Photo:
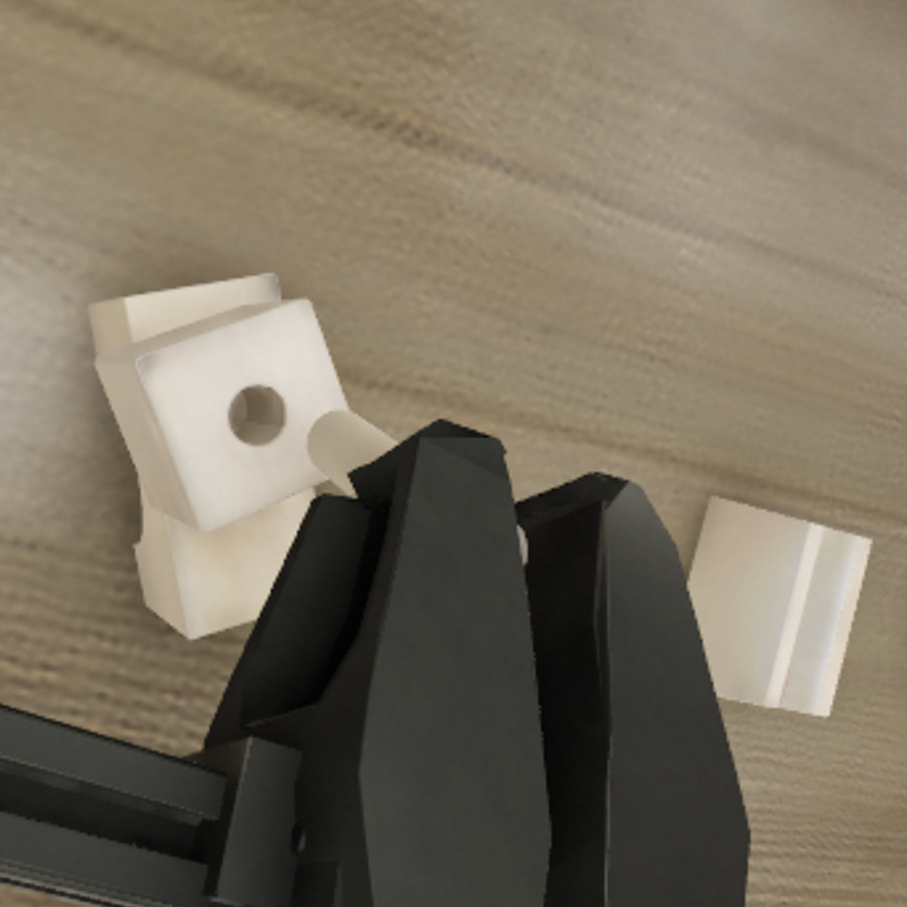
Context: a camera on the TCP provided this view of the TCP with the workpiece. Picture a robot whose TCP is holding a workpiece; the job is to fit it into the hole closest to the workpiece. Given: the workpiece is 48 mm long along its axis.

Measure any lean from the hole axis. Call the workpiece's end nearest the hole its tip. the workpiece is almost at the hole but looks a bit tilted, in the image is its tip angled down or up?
its tip is angled up.
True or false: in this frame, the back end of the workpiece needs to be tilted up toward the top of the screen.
True
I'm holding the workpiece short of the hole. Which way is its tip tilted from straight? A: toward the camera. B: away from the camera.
B
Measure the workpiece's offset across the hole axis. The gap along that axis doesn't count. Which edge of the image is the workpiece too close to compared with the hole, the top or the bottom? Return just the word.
bottom
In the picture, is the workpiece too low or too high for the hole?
It's too low in the picture.
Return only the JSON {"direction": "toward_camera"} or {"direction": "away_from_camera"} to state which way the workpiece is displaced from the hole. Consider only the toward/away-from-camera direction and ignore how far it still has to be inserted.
{"direction": "away_from_camera"}
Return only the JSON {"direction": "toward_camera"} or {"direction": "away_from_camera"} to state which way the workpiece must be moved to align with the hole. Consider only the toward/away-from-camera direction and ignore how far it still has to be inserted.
{"direction": "toward_camera"}
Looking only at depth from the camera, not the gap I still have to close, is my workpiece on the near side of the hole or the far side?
It's on the far side.
